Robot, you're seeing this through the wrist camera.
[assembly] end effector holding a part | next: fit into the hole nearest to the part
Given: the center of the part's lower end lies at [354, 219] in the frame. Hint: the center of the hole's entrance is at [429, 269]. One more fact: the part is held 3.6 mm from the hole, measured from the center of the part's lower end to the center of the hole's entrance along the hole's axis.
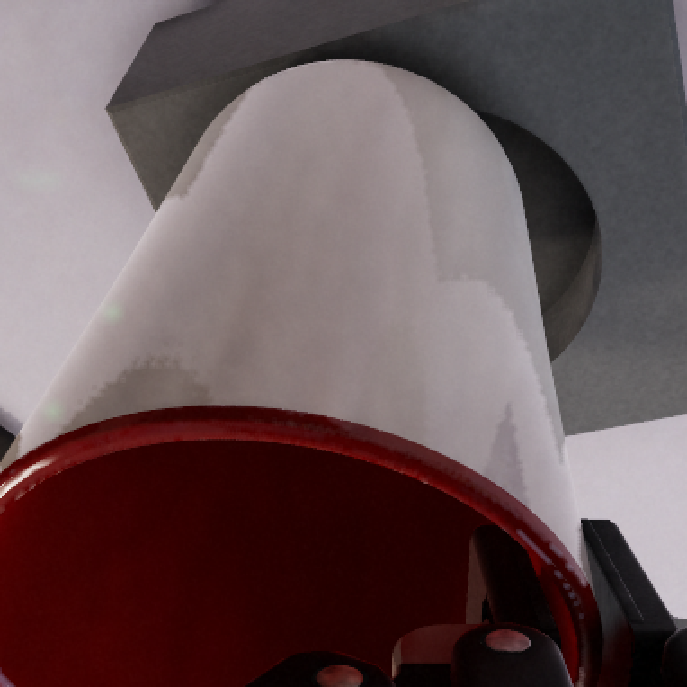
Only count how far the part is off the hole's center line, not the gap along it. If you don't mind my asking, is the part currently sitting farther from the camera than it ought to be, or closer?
closer
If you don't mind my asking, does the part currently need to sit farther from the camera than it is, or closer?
farther
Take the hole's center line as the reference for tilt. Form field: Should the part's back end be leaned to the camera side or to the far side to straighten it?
The back end should be leaned 3° to the camera side.
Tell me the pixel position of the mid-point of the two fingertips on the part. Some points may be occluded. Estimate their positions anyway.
[537, 580]
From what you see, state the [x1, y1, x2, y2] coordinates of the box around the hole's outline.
[262, 103, 601, 403]
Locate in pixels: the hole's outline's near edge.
[456, 105]
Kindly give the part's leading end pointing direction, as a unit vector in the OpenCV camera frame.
[0.09, -0.73, 0.68]
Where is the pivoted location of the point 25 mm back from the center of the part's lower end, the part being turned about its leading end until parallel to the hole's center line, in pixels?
[341, 287]
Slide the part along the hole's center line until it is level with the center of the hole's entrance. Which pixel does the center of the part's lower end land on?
[356, 210]
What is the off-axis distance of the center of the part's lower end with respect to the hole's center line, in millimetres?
20.0
